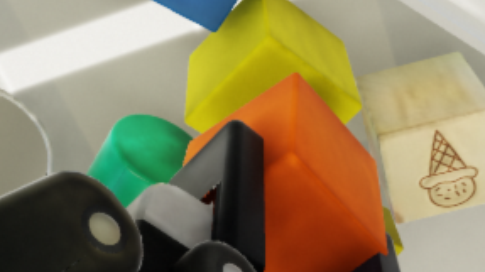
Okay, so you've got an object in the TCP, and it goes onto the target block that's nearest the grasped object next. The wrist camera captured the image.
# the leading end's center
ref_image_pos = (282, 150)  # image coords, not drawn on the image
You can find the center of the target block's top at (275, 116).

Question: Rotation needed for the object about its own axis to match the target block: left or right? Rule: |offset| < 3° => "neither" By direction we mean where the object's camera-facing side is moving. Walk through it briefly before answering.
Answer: Across its leading end, its midline runs from (229, 183) to (339, 115)
Matched to the target block, that would run from (237, 190) to (331, 108)
So it's rolled about 10° right
=> left
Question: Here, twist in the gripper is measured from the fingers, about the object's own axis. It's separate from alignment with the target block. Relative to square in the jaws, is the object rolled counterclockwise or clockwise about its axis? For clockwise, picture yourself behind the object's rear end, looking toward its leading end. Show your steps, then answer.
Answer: Across its leading end, its midline runs from (229, 183) to (339, 115)
Square in the fingers, that would run from (236, 189) to (331, 108)
So it's rolled about 9° clockwise
=> clockwise
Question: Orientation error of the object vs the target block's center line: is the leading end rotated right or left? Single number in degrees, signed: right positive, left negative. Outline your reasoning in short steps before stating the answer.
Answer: Leading end at (282, 150)
20 mm back along its center line: (279, 215)
If it were straight, that would be at (293, 215)
The difference has a component of 13.7 px left
At about 5.27 px/mm, that's 13.7 / 5.27 = 2.6 mm
Its rear end leans asin(2.6 / 20) = 7° that way, so its leading end points right
=> 7
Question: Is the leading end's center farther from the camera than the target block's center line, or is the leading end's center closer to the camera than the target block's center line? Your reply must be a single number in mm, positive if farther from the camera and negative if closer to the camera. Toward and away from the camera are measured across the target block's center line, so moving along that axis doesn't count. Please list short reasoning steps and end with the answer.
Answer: Leading end at (282, 150), target block at (275, 116)
Gap along the axis ≈ 13.0 mm
Pushed straight on, it lands at (276, 116)
Its miss has a component of 0.1 px closer to the camera
Scale that way ≈ 3.57 px/mm
Offset = 0.1 / 3.57 = 0.0 mm
=> 0.0
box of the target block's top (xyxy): [183, 35, 366, 188]
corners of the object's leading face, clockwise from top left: (186, 141), (296, 68), (379, 160), (269, 223)
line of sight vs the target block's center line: 35°
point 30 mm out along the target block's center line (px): (290, 204)
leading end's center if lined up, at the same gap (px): (281, 151)
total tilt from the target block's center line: 8°
